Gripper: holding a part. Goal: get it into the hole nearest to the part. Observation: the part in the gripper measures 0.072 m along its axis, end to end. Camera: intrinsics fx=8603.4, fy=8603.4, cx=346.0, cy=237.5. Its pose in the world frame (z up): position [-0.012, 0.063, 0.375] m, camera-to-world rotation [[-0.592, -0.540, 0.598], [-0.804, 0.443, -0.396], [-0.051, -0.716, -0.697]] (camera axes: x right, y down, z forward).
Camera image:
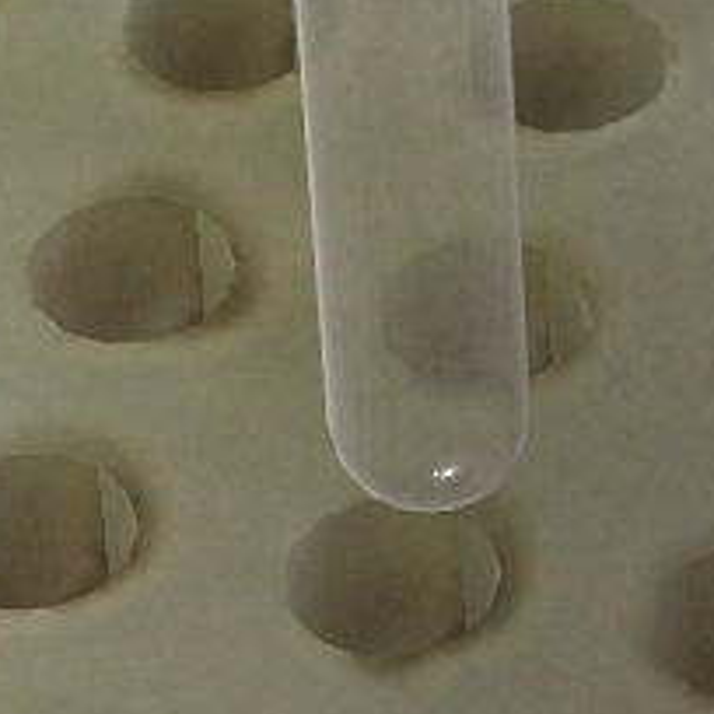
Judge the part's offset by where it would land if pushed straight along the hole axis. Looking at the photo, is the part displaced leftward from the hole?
No
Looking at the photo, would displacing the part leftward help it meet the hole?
Yes
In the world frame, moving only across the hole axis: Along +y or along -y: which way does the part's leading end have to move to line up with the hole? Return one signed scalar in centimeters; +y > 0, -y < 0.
0.45
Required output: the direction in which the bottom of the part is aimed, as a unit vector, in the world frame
[-0.03, 0.02, -1.00]
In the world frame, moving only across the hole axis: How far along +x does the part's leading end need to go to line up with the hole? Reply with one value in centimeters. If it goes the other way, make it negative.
-0.19
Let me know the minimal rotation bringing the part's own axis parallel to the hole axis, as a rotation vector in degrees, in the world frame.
[-1, -1, 0]
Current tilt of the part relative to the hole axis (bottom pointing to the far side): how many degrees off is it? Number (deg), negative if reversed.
-2
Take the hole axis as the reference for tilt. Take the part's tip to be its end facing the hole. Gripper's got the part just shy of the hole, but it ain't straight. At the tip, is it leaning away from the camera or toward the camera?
Toward
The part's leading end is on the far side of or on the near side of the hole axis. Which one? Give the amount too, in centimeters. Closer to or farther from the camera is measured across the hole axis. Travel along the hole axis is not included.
far side, 0.41 cm
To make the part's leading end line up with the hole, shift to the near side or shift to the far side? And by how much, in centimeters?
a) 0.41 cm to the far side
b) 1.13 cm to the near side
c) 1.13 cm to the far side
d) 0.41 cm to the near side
d
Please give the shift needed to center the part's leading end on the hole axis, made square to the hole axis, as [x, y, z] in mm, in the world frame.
[-1.9, 4.5, 0.0]
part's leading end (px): (433, 484)
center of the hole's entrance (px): (391, 577)
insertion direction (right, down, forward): [0.05, 0.72, 0.70]
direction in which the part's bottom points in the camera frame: [0.05, 0.74, 0.67]
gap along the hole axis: 0.30 cm
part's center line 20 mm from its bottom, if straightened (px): (416, 230)
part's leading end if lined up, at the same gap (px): (388, 540)
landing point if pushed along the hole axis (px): (435, 521)
